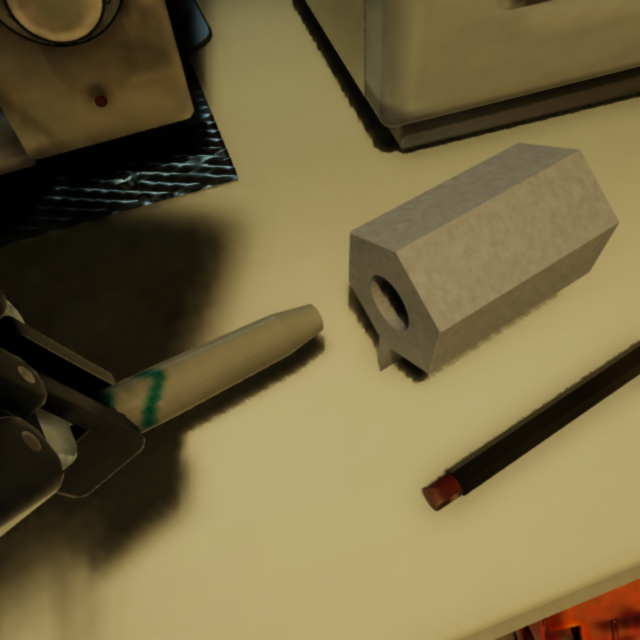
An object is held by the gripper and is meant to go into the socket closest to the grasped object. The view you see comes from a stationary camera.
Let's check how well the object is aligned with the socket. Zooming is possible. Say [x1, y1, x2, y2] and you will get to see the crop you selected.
[140, 170, 450, 480]
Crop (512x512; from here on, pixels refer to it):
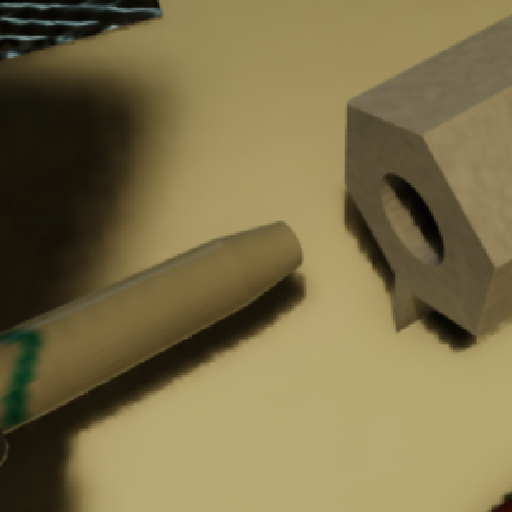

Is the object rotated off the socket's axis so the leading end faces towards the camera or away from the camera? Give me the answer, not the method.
Away

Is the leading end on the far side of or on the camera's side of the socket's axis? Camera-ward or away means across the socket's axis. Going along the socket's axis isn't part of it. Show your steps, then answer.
Leading end at (290, 242), socket at (411, 220)
Gap along the axis ≈ 17.7 mm
Pushed straight in, it lands at (374, 195)
Its miss has a component of 19.3 px away from the camera
Scale that way ≈ 2.2 px/mm
Offset = 19.3 / 2.2 = 8.8 mm
Answer: Far side

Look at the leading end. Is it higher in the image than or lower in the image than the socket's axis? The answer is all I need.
Higher

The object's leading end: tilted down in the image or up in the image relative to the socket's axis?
Down
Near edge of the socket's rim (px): (430, 210)
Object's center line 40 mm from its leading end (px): (76, 347)
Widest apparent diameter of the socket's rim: 105 px
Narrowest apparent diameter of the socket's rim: 41 px
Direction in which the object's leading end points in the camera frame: [0.85, -0.42, 0.34]
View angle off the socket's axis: 67°
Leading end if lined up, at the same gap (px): (324, 271)
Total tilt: 5°
